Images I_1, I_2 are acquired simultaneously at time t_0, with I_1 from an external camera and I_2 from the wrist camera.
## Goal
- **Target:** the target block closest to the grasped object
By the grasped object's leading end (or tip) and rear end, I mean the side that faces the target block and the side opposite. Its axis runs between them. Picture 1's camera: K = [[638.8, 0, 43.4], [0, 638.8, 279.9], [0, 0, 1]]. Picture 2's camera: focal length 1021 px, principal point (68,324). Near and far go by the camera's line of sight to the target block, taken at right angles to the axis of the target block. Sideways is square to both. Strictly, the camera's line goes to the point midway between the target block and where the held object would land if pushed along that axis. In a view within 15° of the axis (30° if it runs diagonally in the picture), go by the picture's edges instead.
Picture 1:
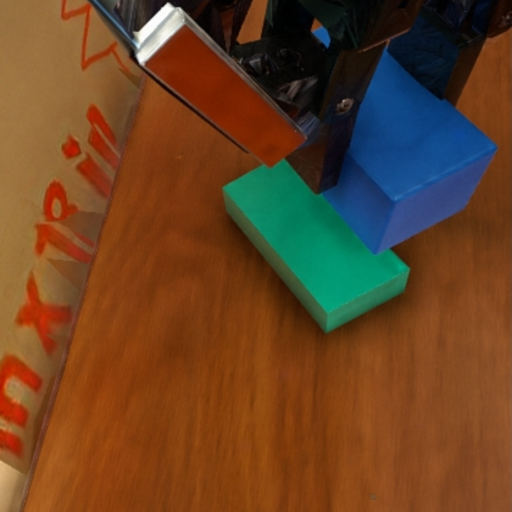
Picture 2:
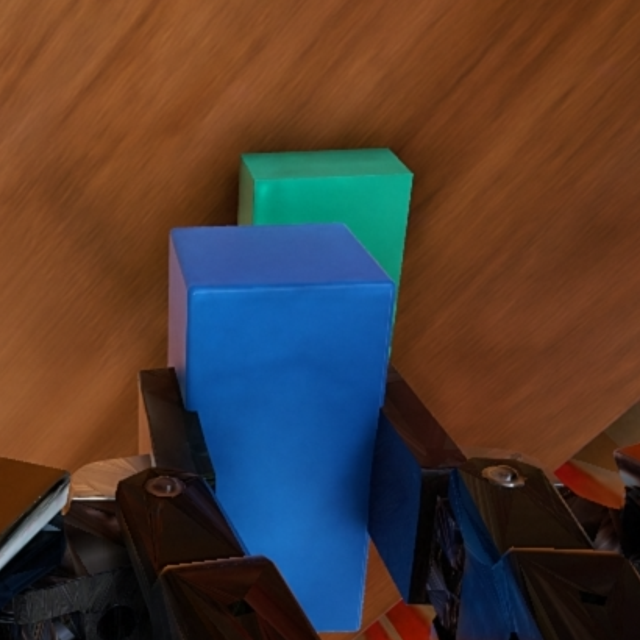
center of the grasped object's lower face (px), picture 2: (249,387)
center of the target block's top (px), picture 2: (320,328)
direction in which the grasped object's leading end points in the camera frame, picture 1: [0.27, 0.42, 0.86]
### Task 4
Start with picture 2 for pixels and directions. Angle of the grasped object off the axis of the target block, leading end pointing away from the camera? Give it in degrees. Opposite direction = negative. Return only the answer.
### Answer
6
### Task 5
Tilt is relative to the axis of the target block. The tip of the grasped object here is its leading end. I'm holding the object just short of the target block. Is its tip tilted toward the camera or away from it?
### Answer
Away from the camera.
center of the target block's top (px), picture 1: (307,224)
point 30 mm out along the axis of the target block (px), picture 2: (364,414)
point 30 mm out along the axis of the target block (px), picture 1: (309,166)
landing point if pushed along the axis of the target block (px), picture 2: (232,338)
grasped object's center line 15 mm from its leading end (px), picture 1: (361,131)
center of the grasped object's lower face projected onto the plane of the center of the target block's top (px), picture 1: (350,197)
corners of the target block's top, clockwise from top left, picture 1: (221,186), (291,148), (411,268), (327,314)
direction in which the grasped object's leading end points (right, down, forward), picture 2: [-0.01, -0.38, 0.93]
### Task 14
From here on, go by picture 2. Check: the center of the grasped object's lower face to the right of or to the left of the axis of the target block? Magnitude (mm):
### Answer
15.8 mm left
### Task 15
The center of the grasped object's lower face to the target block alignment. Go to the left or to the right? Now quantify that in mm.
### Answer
15.8 mm right
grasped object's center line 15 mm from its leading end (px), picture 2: (265,427)
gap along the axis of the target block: 17.8 mm
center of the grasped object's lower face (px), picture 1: (354,162)
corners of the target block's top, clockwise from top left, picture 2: (253,179), (414,172), (378,457), (239,463)
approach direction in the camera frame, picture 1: [0.32, 0.50, 0.81]
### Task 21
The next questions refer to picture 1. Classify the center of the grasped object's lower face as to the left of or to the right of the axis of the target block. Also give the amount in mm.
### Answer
12.2 mm right
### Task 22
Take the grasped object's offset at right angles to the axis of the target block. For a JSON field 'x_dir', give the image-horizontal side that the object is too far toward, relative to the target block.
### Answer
right
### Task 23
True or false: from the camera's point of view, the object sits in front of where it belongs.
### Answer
False
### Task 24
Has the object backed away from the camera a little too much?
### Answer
Yes
